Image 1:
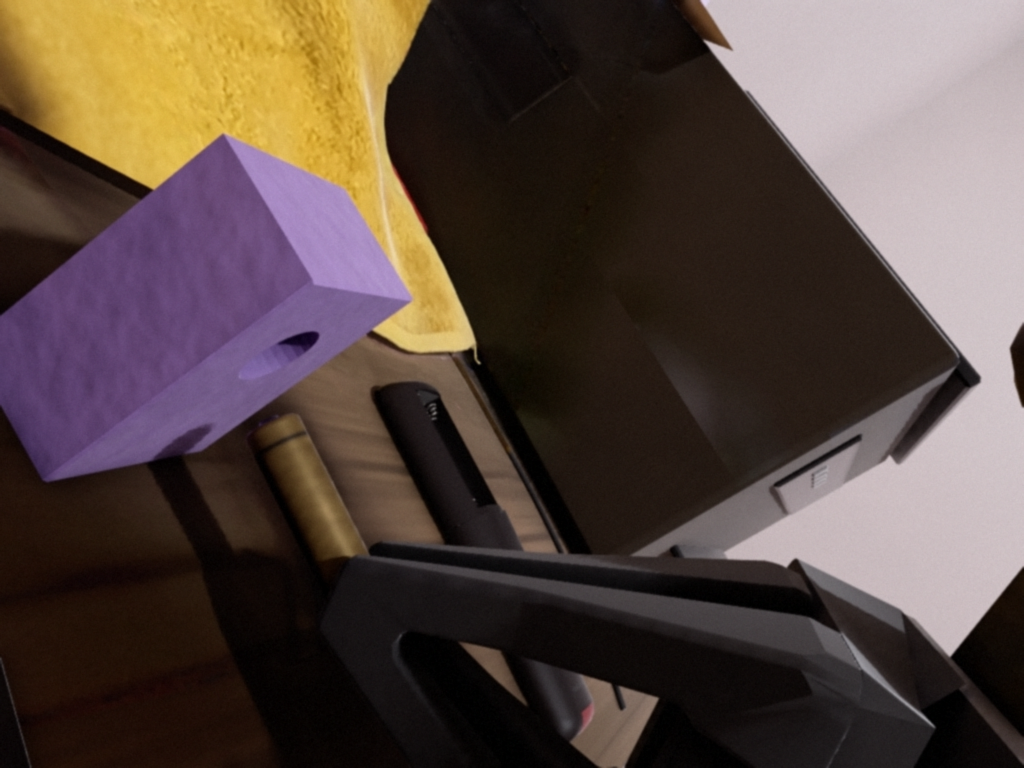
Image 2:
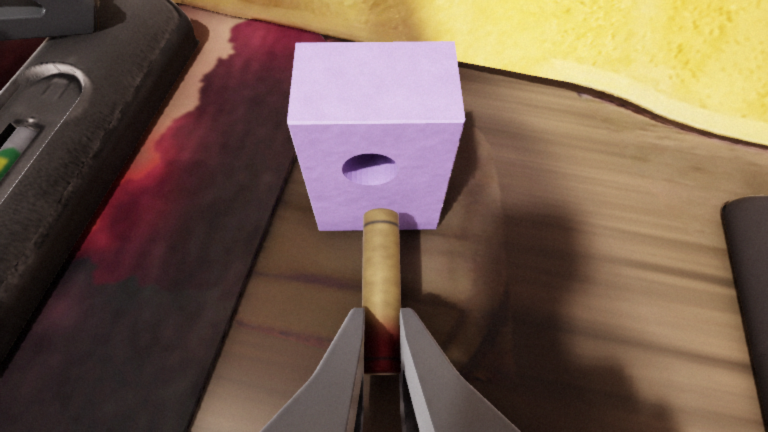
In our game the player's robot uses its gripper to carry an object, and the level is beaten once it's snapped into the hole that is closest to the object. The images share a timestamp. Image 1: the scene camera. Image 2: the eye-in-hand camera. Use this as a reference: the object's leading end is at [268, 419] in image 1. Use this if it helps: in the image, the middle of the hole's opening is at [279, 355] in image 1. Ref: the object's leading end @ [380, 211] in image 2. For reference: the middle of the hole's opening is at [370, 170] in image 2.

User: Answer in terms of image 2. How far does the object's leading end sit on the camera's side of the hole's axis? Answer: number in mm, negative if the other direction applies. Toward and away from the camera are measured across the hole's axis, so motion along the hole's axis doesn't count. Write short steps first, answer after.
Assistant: Image 2: leading end at [380, 211], hole at [370, 170]
Image 1: leading end at [268, 419], hole at [279, 355]
Let g be the gap along the axis, d the offset away from image 2's camera, and s the offset to the right in image 2
s ≈ 2.9 mm
In image 2 it looks 11.8 mm out along the axis: 0.83 g + 0.56 d - 0.01 s = 11.8
In image 1 it looks -7.6 mm across the axis (right is positive): -0.9 d + 0.43 s = -7.6
Solving: g = 7.6 mm, d = 9.8 mm
Answer: -9.8

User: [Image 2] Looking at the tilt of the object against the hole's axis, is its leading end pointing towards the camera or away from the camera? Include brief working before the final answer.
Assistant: Leading end at [380, 211]
30 mm back along its center line: [381, 315]
If it were straight, that would be at [382, 314]
The difference has a component of 2.1 px away from the camera
At about 1.01 px/mm, that's 2.1 / 1.01 = 2.1 mm
Its back end leans asin(2.1 / 30) = 4° that way, so its leading end points towards the camera
Answer: towards

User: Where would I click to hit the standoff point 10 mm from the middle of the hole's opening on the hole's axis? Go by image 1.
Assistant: [308, 403]

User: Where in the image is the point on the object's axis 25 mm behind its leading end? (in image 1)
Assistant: [330, 542]

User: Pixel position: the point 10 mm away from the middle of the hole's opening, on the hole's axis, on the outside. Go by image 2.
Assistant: [370, 201]

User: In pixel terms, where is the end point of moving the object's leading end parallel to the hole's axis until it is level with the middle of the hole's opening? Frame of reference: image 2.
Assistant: [380, 188]

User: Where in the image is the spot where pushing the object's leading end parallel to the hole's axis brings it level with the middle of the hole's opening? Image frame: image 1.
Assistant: [247, 384]

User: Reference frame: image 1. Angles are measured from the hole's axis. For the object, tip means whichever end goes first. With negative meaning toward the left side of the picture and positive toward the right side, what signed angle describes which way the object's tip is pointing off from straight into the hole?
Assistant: +4°

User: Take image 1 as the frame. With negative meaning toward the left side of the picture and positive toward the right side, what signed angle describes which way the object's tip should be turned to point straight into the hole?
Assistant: -4°
